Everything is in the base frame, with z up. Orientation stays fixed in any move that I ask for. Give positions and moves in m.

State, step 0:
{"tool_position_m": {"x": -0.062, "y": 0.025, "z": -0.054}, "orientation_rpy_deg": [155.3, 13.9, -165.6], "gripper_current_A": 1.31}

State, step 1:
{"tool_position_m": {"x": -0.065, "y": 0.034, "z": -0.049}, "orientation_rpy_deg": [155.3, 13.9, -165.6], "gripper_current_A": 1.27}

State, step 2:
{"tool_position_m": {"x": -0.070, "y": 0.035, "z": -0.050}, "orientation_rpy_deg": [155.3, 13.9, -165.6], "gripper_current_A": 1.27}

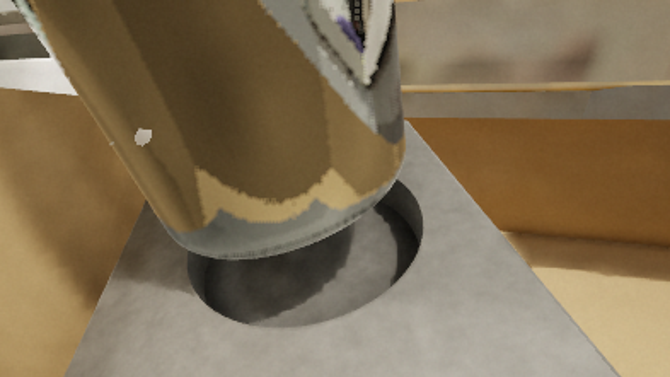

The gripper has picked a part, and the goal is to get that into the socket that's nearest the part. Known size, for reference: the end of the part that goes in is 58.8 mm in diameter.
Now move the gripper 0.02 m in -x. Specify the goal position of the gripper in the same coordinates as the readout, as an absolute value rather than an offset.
{"x": -0.090, "y": 0.035, "z": -0.050}
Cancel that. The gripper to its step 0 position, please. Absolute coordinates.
{"x": -0.062, "y": 0.025, "z": -0.054}
